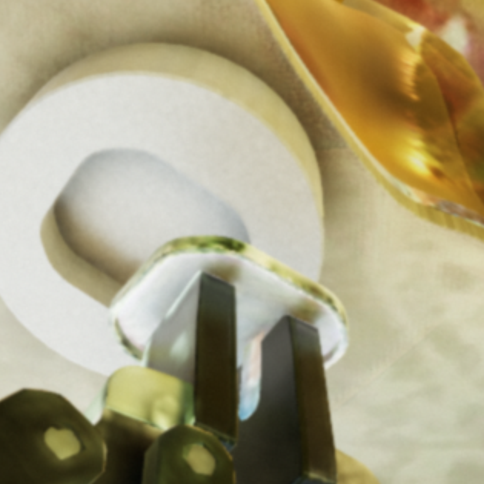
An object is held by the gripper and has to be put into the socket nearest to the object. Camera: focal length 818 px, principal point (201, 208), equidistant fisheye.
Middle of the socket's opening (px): (143, 244)
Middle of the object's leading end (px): (229, 320)
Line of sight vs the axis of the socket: 30.7°
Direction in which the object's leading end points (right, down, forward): [0.10, -0.63, 0.77]
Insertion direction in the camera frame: [0.11, -0.44, 0.89]
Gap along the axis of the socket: 28.5 mm
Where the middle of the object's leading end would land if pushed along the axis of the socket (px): (240, 245)

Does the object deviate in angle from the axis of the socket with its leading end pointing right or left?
Left

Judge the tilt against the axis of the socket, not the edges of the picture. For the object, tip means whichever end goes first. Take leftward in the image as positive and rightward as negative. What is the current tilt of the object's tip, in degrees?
3.3°

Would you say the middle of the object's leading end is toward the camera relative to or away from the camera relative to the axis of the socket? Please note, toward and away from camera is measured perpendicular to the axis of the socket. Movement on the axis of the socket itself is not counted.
Toward

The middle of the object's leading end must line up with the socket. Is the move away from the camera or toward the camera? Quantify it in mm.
Away, 5.5 mm

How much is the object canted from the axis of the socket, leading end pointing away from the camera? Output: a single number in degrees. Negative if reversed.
-12.7

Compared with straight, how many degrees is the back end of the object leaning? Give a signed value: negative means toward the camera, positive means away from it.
+12.7°
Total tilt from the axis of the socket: 13.1°
